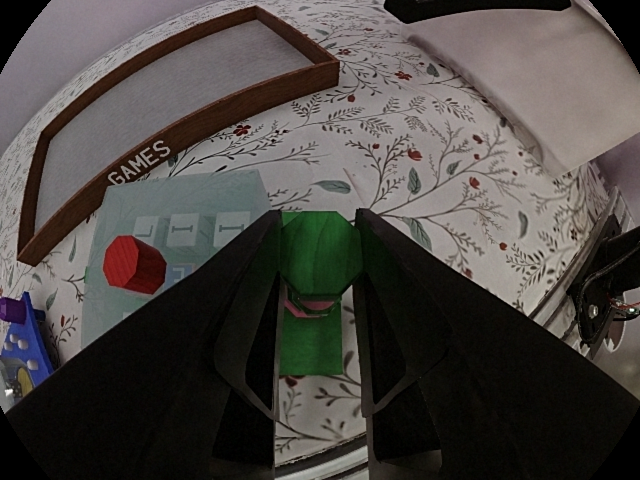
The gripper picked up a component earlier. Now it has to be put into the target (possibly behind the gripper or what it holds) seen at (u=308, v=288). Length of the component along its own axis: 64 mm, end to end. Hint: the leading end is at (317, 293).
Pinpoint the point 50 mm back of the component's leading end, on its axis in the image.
(318, 265)

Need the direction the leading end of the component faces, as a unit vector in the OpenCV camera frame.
[-0.02, 0.37, 0.93]

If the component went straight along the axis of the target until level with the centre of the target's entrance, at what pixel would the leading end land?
(317, 296)

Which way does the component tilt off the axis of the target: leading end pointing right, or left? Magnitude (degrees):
Left, 0.5°

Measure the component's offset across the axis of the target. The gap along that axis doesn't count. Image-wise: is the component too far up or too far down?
Too far down

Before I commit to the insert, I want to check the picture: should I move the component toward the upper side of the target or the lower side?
Move it toward the upper side in the picture.

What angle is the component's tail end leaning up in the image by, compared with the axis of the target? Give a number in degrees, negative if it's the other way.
3.5

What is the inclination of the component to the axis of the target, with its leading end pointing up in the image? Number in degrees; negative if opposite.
-3.5

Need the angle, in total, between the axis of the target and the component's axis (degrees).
3.6°
